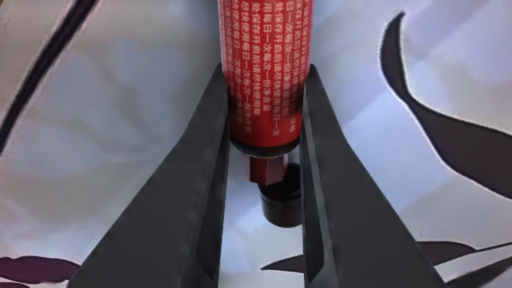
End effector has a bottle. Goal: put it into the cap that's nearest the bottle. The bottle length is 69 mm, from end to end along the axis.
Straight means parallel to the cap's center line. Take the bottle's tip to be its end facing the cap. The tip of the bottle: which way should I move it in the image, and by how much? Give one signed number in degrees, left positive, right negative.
-7°
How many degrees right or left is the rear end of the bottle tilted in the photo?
7° right.
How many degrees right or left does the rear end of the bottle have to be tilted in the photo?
7° left.
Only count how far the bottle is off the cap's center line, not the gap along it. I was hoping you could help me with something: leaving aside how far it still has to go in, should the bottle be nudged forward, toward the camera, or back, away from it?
back
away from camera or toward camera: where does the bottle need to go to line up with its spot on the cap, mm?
away from camera, 1.2 mm
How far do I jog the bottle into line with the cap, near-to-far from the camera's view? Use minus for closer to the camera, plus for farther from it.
+1.2 mm
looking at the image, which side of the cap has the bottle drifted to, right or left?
left
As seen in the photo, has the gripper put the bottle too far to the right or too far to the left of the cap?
It has put it too far to the left.
